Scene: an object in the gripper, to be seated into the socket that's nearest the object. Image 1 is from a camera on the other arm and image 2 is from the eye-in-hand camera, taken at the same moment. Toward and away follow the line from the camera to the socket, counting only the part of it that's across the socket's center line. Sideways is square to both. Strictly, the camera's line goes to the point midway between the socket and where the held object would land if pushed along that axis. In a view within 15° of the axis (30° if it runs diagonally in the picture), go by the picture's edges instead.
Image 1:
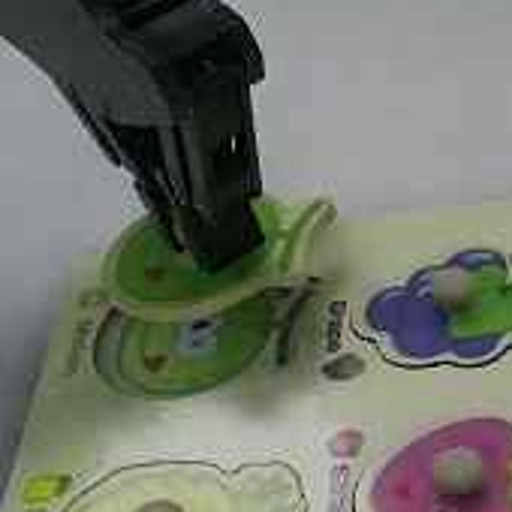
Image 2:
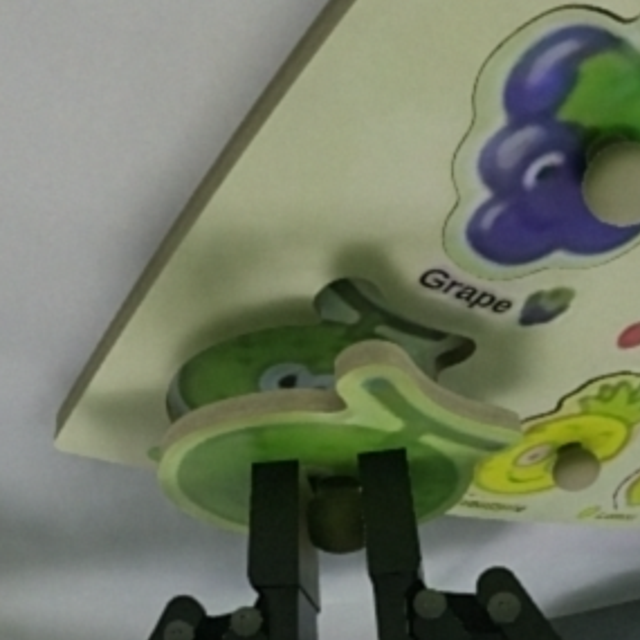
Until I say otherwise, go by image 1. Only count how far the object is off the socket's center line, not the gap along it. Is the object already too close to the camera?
No
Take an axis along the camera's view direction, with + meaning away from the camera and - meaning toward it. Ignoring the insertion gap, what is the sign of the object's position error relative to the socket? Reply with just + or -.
+
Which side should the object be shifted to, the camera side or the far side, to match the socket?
The camera side, 2.1 mm.
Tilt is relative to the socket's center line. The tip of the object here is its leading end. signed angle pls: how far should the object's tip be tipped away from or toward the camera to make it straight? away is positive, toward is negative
+5.0°
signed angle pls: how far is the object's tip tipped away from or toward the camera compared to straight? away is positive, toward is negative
-5.0°
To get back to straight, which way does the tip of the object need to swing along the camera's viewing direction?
Away from the camera
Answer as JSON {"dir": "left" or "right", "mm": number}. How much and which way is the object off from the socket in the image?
{"dir": "right", "mm": 11.7}
